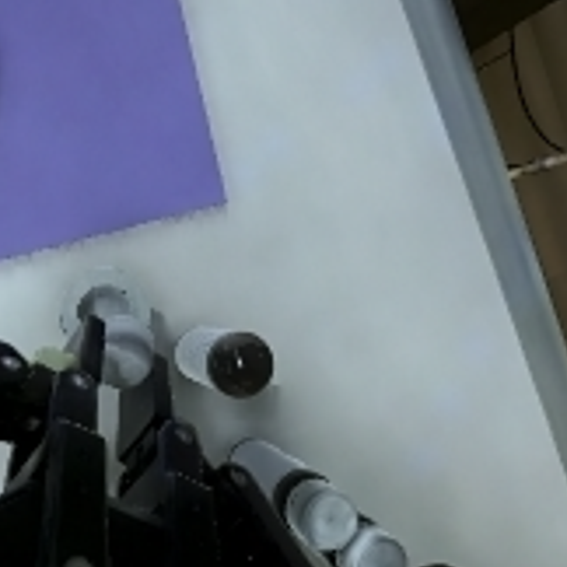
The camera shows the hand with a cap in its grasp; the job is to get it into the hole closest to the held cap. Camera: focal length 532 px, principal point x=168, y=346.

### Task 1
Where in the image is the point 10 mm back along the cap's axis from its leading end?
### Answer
x=122, y=357
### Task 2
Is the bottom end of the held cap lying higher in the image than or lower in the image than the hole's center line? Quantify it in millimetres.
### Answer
10.0 mm lower
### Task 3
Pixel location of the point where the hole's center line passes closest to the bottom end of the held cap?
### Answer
x=114, y=312
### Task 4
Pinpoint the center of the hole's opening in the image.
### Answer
x=106, y=312
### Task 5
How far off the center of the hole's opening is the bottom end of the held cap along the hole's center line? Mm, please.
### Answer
Can't tell exactly from nearly end-on: probably 26 to 48 mm. A side view would settle it.
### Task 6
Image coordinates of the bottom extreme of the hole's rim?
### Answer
x=106, y=341
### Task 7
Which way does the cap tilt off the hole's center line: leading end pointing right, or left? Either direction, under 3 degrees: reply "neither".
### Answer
right
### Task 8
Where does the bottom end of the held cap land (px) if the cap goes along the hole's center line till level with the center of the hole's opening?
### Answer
x=113, y=338
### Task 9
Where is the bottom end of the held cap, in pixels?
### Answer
x=122, y=341
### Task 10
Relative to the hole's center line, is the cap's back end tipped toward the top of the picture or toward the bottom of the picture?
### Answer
down
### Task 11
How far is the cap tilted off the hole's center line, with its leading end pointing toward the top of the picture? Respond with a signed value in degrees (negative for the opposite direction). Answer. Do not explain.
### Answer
28.4
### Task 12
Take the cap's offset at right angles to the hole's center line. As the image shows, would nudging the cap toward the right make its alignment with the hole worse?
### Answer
Yes
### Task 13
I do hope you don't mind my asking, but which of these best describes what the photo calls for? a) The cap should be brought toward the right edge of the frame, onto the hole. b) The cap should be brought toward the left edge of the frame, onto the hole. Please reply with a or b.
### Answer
b
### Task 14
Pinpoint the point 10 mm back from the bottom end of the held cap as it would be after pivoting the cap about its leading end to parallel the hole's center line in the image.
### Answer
x=126, y=343
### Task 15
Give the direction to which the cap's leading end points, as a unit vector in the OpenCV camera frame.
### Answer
[-0.04, -0.53, 0.85]
